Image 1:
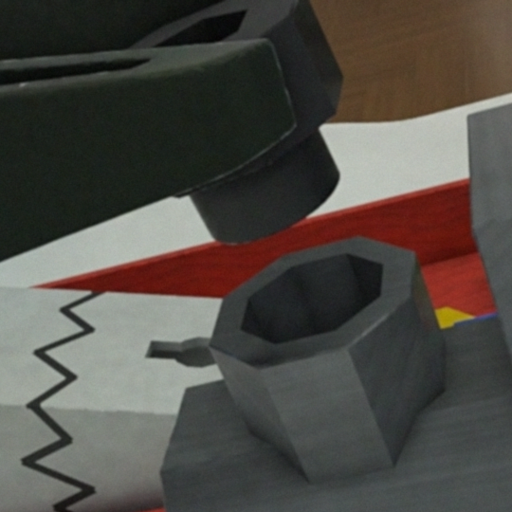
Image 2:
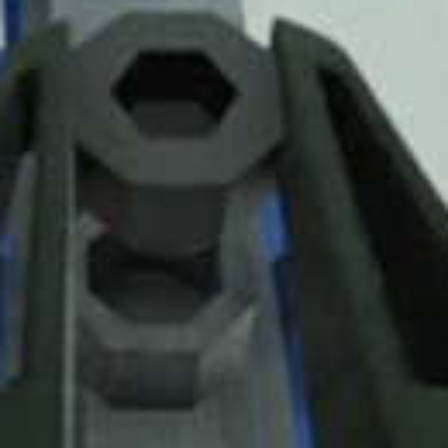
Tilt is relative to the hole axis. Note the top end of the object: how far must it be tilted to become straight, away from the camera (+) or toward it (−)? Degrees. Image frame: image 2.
5°
